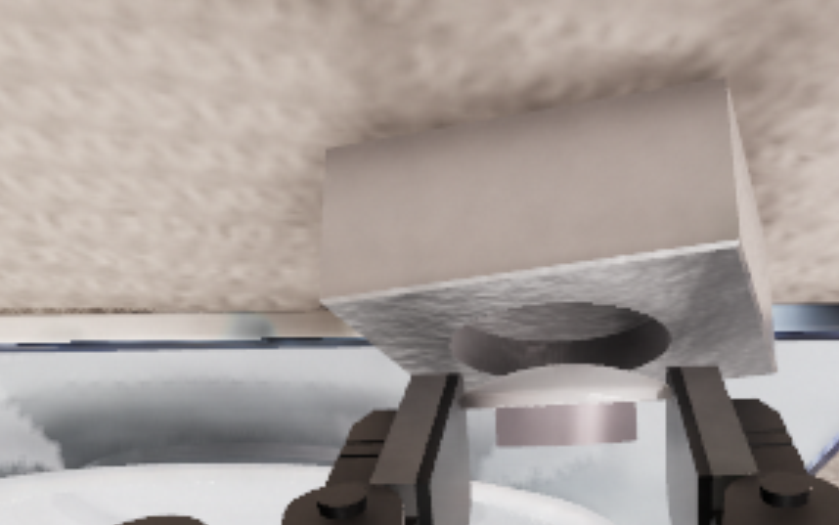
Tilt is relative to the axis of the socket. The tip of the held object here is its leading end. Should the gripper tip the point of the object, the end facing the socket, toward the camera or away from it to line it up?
Away from it
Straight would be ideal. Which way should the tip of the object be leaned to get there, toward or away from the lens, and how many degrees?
Away from the lens, 17°
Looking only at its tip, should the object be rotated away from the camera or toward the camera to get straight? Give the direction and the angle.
Away from the camera, 17°
